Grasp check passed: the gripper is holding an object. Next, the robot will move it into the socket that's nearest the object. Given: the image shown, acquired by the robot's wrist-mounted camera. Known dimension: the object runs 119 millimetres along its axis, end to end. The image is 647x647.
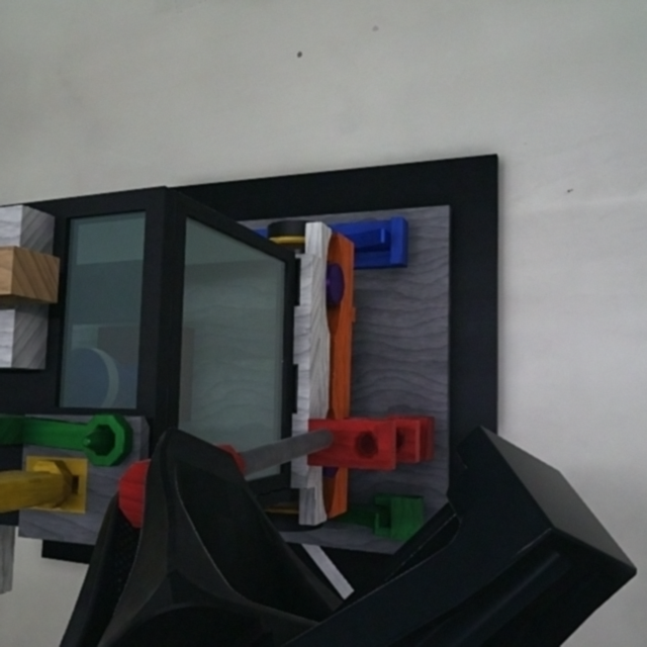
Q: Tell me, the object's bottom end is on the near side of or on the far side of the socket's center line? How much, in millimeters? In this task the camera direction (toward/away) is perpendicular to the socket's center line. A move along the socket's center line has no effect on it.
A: 11 mm to the far side
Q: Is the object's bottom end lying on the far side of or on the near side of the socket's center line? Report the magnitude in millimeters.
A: 11 mm to the far side
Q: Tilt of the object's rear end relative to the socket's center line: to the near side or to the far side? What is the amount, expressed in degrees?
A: 3 degrees to the far side
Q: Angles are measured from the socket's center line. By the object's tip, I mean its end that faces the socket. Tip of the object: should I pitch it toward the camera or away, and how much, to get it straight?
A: Away, 3°
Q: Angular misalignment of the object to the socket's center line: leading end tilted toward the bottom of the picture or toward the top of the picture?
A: Up
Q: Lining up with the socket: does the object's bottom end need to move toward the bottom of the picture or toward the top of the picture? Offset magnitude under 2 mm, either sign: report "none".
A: Down
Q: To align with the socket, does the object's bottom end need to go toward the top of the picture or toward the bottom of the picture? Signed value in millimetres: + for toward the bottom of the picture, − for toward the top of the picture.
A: 6
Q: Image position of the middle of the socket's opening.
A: (364, 444)
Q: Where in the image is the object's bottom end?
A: (329, 436)
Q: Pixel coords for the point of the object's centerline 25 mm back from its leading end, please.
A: (303, 444)
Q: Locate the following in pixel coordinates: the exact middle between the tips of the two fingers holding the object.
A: (168, 479)
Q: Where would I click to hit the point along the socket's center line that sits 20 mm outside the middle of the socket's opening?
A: (349, 447)
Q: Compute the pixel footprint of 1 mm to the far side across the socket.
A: 2.3
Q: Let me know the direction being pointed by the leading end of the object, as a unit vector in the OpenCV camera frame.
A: [0.39, 0.03, 0.92]
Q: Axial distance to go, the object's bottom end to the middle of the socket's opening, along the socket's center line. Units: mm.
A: 12 mm
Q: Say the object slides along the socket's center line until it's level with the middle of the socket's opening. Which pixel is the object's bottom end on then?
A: (339, 434)
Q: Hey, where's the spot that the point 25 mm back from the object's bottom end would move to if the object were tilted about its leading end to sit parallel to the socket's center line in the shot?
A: (305, 438)
